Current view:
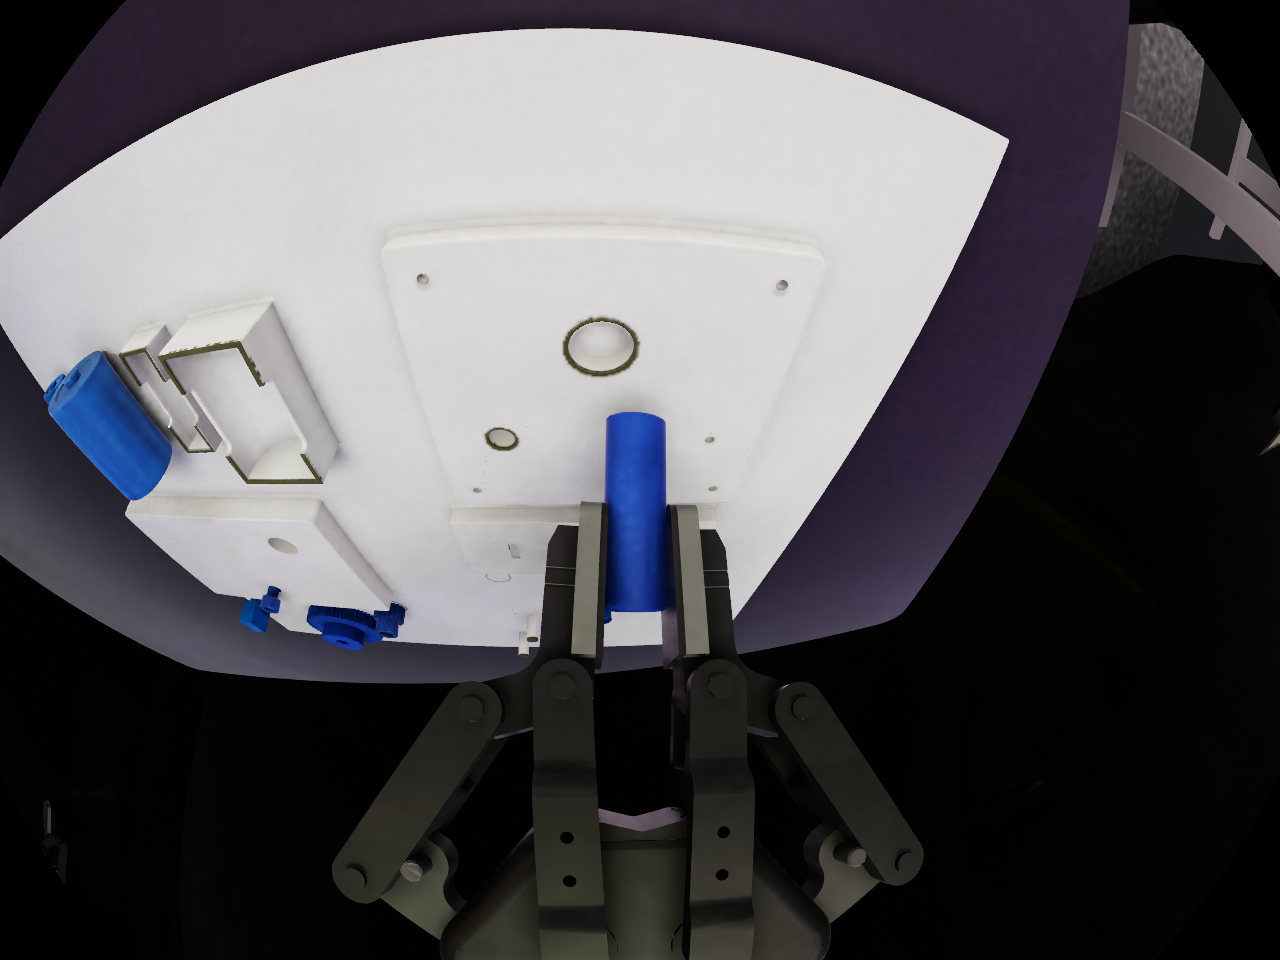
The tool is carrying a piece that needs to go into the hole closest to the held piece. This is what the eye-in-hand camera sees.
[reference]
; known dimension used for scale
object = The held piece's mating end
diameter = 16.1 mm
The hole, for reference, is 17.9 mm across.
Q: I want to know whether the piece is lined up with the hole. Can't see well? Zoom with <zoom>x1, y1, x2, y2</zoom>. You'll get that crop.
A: <zoom>400, 260, 890, 750</zoom>
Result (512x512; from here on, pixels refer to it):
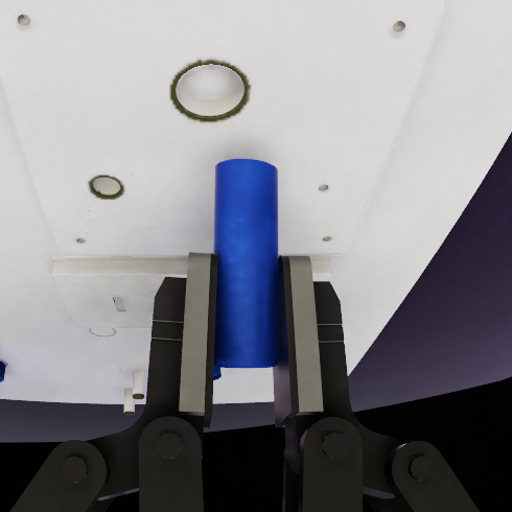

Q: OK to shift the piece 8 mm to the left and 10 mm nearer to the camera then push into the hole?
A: No. Tilt the piece's back end 4° to the right and 26° nearer to the camera, pivoting on its leading end. Then make that move, and guide it straight in.

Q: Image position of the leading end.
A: (246, 166)

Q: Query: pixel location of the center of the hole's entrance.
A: (210, 92)

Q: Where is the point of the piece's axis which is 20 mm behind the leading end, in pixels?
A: (245, 245)

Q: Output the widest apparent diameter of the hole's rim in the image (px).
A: 69 px

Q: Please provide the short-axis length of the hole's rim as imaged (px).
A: 53 px

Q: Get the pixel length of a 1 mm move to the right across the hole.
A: 3.9

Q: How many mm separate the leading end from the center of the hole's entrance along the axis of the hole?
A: 17 mm

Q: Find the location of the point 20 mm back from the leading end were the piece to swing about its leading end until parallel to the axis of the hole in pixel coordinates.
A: (252, 231)

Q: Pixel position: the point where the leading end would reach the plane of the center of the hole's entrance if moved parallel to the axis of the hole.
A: (242, 120)

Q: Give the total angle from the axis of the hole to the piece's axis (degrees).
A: 26°
